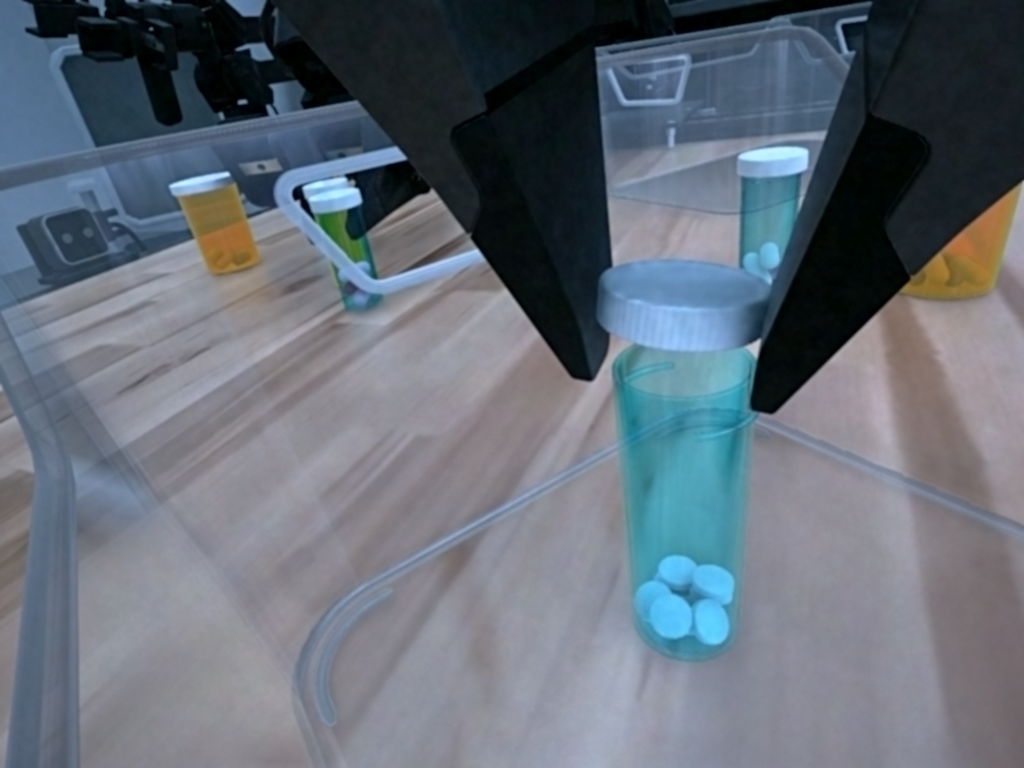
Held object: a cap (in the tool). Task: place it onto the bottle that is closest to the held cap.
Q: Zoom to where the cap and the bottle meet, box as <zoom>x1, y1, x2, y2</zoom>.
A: <zoom>560, 190, 810, 440</zoom>
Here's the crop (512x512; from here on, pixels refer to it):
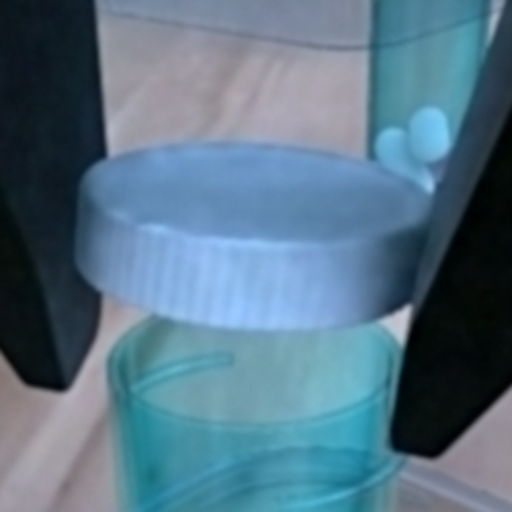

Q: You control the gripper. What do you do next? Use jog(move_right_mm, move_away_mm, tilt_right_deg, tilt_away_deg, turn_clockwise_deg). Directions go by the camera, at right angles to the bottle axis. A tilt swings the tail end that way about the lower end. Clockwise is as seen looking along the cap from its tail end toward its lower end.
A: jog(0.5, -2.5, -7, -3, 0)
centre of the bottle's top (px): (250, 355)
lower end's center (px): (243, 266)
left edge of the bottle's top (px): (105, 358)
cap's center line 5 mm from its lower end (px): (250, 205)
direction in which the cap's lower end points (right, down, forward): [0.01, 0.89, 0.46]

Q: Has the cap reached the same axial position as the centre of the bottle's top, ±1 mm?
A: no
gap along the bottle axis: 6.6 mm
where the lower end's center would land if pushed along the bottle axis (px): (244, 341)
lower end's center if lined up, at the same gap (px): (250, 279)
